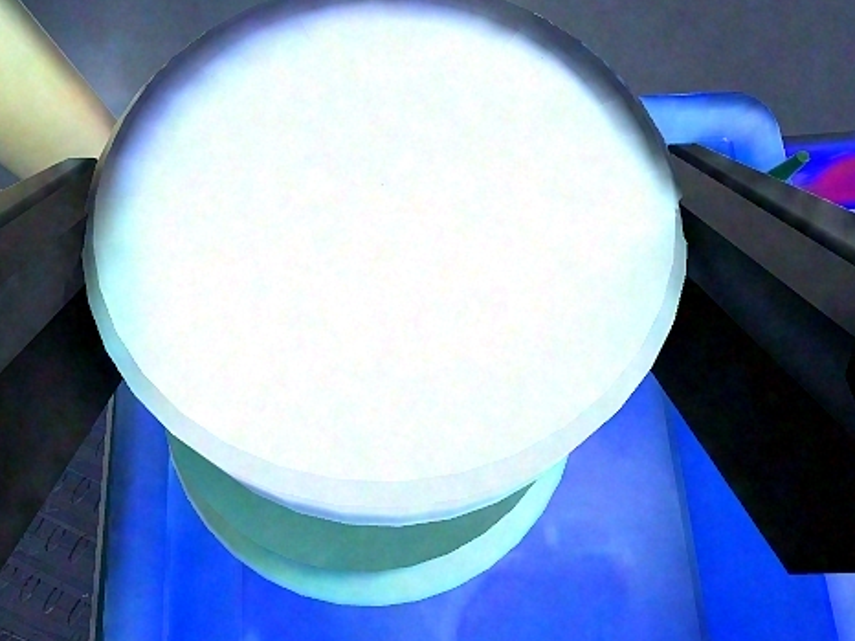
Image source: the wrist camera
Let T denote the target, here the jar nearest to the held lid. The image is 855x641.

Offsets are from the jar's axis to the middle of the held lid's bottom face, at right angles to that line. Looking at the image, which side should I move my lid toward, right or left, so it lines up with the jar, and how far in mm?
Left, 3 mm
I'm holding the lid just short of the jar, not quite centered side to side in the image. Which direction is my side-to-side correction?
Leftward.
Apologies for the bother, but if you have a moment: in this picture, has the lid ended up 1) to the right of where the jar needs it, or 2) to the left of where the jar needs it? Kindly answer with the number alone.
1
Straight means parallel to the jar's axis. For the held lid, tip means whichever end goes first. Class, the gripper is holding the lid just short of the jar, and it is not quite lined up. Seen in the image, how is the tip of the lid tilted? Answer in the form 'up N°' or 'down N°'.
down 9°
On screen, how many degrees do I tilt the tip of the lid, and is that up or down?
9°, up
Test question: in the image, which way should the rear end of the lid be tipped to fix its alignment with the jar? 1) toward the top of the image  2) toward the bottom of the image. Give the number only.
2
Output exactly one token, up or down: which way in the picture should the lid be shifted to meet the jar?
down
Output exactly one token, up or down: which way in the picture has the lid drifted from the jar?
up
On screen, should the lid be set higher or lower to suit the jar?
lower
